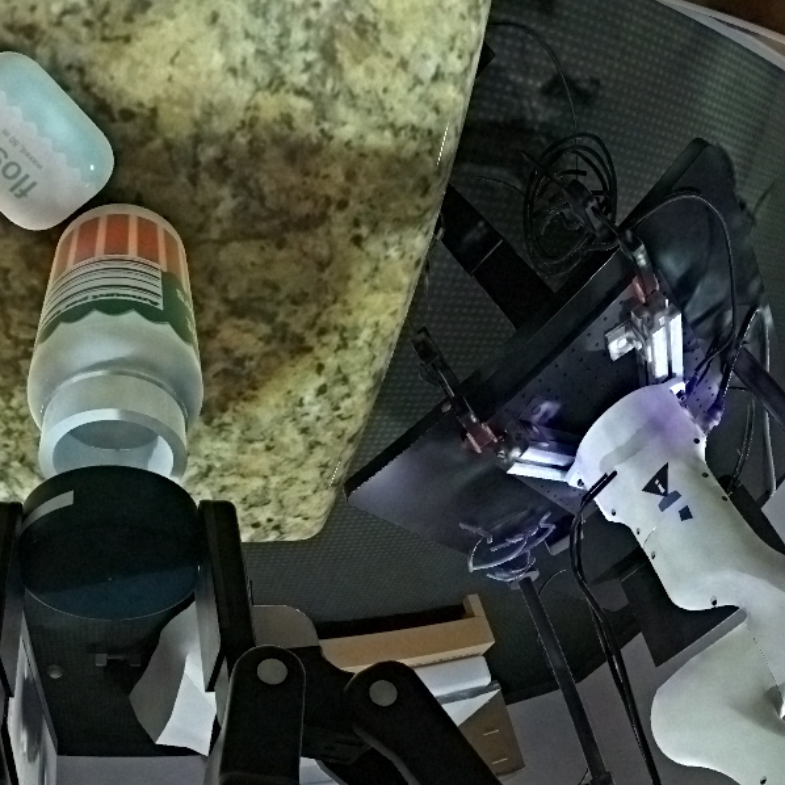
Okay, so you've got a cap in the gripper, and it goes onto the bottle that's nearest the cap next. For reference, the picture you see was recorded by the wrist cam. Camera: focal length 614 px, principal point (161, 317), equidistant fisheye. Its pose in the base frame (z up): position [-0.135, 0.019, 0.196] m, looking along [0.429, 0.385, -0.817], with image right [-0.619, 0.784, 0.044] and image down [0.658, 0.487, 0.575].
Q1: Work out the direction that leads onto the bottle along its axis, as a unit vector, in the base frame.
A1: [0.00, 0.00, -1.00]
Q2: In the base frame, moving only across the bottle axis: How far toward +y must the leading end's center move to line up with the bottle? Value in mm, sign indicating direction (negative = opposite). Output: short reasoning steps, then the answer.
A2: Move to the right ≈ 0.4 mm, along [-0.56, 0.83, 0.00]
Move away from the viewer ≈ 4.6 mm, along [0.83, 0.56, 0.00]
y: 0.4 × 0.83 + 4.6 × 0.56 = 2.9 mm
So: 2.9
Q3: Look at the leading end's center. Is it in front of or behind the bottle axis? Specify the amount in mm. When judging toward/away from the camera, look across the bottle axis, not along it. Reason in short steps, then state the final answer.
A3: Leading end at (109, 524), bottle at (112, 463)
Gap along the axis ≈ 22.9 mm
Pushed straight on, it lands at (111, 450)
Its miss has a component of 12.2 px toward the viewer
Scale that way ≈ 2.62 px/mm
Offset = 12.2 / 2.62 = 4.7 mm
So: 4.7 mm in front
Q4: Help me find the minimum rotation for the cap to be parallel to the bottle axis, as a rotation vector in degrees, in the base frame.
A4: [-1, 2, 0]
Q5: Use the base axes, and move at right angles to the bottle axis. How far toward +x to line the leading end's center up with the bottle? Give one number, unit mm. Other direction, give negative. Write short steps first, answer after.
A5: Move to the right ≈ 0.4 mm, along [-0.56, 0.83, 0.00]
Move away from the viewer ≈ 4.6 mm, along [0.83, 0.56, 0.00]
x: 0.4 × -0.56 + 4.6 × 0.83 = 3.6 mm
So: 3.6
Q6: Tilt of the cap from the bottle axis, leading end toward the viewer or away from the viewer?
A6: away
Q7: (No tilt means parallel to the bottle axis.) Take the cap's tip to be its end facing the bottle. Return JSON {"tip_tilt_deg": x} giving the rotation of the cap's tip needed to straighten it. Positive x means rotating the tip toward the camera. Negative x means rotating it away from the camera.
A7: {"tip_tilt_deg": 2}
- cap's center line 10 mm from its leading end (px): (109, 560)
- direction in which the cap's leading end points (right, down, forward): [-0.06, -0.54, 0.84]
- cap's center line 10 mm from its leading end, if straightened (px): (109, 561)
